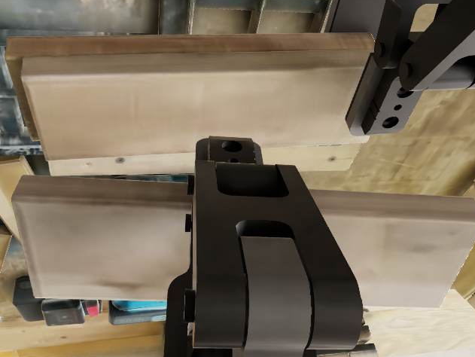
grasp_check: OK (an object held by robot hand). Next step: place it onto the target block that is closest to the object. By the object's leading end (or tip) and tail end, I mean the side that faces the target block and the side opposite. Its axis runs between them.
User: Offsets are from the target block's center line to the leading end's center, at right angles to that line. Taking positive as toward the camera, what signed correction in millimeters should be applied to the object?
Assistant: +3.7 mm
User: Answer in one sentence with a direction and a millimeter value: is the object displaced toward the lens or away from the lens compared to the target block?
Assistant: It is displaced 3.7 mm away from the lens.
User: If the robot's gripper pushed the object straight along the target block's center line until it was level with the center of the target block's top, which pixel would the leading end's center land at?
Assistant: (225,121)
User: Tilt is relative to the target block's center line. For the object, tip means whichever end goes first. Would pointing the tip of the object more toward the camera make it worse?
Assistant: No
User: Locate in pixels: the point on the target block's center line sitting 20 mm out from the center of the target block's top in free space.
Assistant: (228,152)
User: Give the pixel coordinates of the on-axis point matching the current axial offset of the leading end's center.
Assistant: (244,231)
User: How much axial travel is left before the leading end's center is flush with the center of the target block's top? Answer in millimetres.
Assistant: 56.1 mm
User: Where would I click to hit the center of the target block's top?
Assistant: (220,115)
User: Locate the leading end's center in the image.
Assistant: (249,235)
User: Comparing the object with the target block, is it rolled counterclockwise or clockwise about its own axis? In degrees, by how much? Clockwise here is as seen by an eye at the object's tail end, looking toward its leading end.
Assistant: clockwise, 1°
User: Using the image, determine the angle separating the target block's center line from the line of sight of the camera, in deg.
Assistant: 46°
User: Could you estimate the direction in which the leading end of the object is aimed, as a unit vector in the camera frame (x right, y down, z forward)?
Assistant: [-0.04, -0.62, 0.78]
